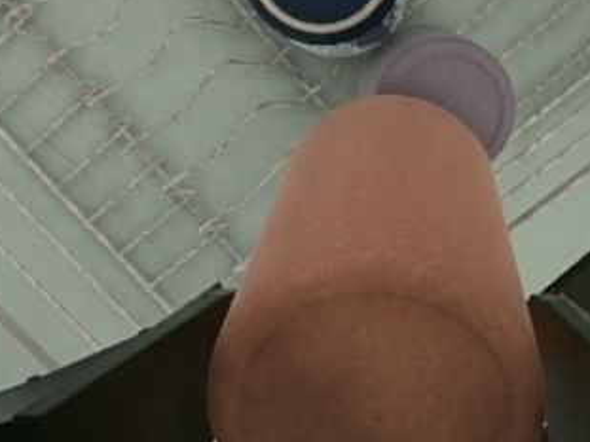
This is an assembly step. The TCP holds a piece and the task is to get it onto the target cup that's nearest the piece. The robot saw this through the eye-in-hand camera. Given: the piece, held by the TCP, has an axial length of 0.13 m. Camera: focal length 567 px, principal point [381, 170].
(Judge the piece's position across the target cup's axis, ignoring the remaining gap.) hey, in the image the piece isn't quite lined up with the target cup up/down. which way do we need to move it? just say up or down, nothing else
up
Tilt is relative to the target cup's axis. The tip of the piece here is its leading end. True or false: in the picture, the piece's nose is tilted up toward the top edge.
True
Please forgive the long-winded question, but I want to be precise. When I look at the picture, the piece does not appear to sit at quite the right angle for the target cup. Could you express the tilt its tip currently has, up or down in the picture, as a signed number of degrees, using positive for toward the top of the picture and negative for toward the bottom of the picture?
+4.2°
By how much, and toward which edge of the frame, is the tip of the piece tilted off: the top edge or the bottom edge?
4.2° toward the top edge
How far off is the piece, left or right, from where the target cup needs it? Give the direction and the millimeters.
23 mm left
